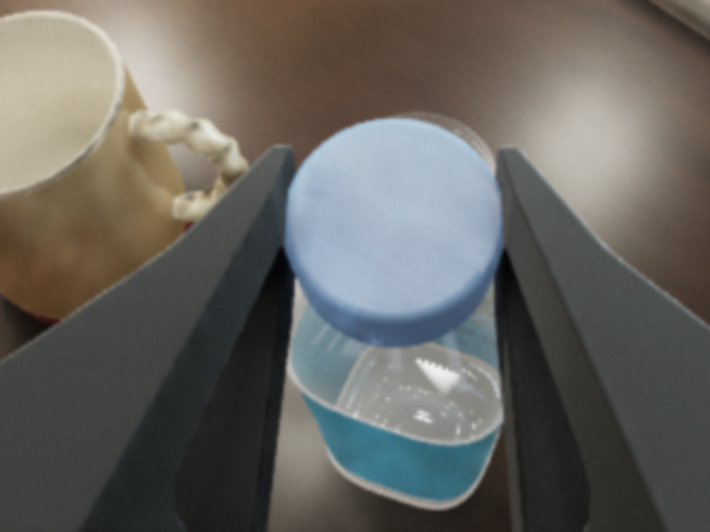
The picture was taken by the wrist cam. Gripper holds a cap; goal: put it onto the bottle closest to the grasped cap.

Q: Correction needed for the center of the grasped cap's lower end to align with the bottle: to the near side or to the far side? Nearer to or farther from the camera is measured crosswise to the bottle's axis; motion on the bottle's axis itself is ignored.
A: Far side
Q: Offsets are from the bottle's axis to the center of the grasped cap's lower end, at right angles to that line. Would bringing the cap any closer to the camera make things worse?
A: Yes
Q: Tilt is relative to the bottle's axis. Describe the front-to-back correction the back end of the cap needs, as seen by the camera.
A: Leaning away from the camera
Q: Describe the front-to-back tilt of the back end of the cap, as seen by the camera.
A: Leaning toward the camera
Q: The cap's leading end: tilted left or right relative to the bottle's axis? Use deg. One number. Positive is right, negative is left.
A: 0
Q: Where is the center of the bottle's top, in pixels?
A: (418, 172)
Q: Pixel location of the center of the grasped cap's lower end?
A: (395, 250)
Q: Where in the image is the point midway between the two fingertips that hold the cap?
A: (395, 177)
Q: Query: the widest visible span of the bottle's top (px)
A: 159
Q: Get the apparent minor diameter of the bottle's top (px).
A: 130
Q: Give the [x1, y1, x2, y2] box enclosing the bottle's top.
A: [338, 111, 497, 241]
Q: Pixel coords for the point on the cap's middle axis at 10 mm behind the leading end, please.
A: (394, 228)
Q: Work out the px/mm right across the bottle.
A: 5.9
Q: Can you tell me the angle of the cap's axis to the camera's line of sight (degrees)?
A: 18
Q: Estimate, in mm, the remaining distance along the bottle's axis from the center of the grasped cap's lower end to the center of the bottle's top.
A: 4 mm
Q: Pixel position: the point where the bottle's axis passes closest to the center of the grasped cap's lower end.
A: (418, 157)
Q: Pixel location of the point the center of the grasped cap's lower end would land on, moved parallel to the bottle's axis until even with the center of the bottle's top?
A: (395, 263)
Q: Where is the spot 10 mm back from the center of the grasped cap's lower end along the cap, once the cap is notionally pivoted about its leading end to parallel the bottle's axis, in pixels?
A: (393, 216)
